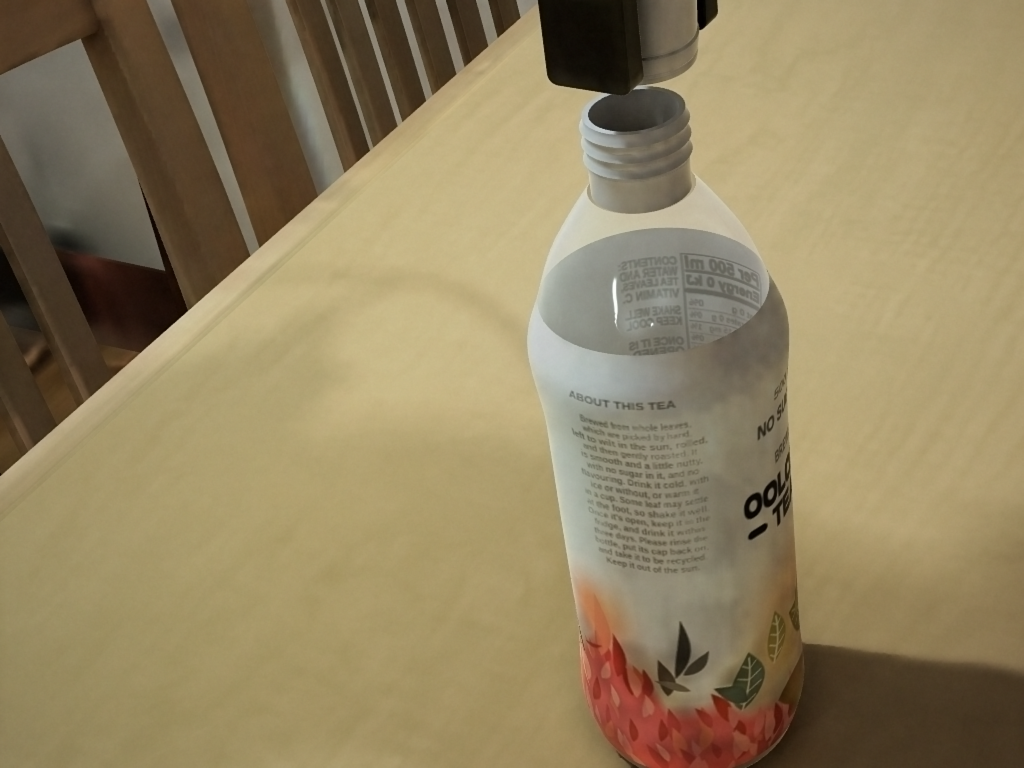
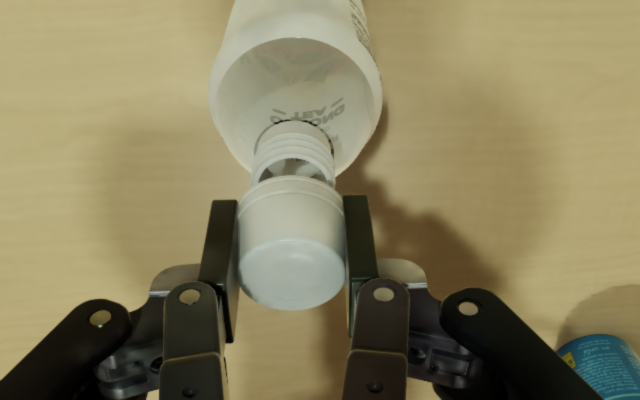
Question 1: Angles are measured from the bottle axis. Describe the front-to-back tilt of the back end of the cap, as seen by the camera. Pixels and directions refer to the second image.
Leaning away from the camera
